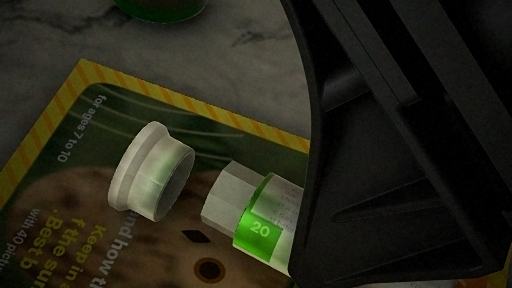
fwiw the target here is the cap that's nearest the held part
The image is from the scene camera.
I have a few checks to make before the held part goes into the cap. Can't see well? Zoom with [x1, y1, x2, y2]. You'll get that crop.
[70, 20, 320, 270]
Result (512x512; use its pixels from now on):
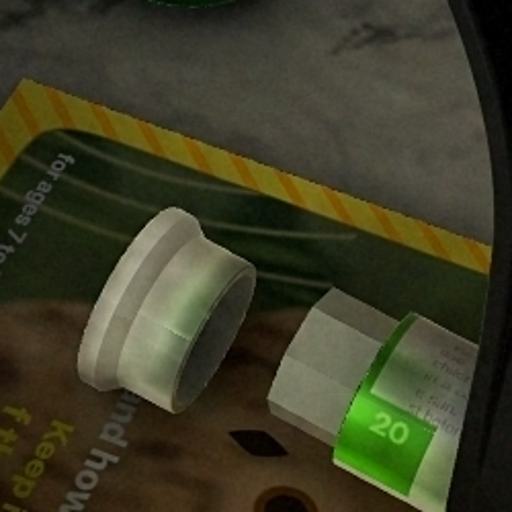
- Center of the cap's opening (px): (214, 339)
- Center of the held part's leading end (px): (301, 350)
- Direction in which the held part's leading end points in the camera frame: [-0.88, -0.45, 0.18]

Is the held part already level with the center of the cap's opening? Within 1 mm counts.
No
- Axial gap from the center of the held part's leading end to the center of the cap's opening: 1.46 cm
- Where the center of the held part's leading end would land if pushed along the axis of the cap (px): (227, 310)
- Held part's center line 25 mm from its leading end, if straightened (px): (431, 419)

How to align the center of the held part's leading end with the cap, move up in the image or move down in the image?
Down

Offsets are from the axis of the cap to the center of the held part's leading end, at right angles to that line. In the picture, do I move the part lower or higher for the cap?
Move it lower in the picture.

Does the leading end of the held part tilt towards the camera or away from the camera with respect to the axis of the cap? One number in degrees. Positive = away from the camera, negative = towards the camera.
+0.9
